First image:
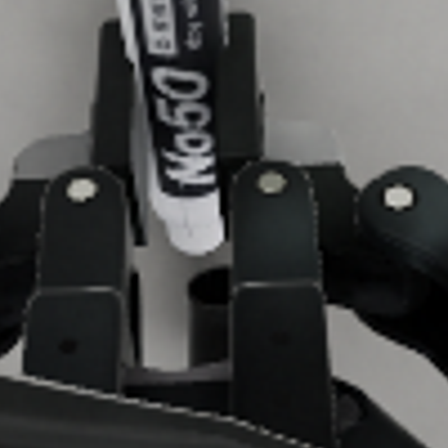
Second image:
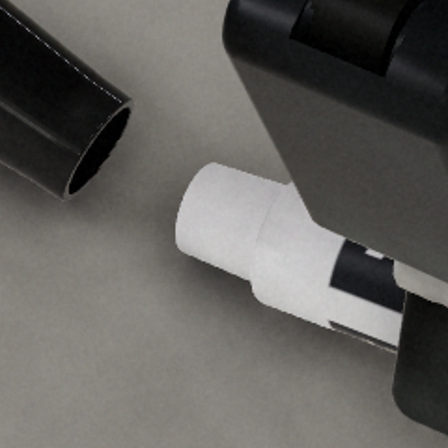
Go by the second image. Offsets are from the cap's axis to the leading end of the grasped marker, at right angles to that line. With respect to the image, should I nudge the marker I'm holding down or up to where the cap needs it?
down

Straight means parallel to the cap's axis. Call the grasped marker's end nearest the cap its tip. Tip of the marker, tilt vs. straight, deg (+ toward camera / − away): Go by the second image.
-15°

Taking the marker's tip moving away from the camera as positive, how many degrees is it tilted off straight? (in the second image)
15°

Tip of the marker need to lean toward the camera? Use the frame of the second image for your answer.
Yes

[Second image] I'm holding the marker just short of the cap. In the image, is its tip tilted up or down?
Down

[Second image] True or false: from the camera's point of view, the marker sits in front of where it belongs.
False
